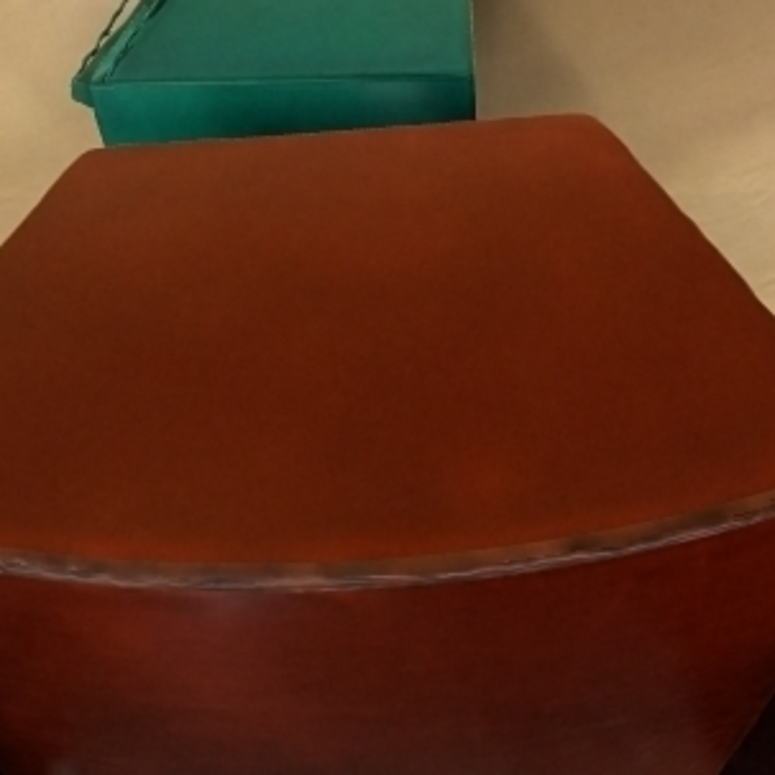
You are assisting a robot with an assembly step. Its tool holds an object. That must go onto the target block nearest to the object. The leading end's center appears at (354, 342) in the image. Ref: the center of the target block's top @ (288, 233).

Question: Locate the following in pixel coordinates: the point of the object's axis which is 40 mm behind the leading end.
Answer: (363, 666)
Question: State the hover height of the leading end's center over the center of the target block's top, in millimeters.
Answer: 15 mm
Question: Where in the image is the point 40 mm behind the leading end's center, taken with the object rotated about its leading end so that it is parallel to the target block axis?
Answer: (301, 707)
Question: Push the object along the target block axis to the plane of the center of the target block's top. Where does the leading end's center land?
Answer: (366, 249)
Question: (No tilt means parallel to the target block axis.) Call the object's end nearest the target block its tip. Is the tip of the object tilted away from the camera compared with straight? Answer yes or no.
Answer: yes
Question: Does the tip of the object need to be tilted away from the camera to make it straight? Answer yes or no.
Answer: no
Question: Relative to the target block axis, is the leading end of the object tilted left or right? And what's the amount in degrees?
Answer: left, 4°
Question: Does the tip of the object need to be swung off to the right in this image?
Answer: Yes.
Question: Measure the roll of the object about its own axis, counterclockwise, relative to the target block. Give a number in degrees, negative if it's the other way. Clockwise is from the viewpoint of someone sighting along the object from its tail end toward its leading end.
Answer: -1
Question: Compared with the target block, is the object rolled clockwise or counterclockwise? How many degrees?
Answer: clockwise, 1°
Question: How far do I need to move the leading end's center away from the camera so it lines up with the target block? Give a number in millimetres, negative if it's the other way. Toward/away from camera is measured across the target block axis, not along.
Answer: 0
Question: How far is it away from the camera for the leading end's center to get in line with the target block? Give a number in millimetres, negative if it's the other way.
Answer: 0
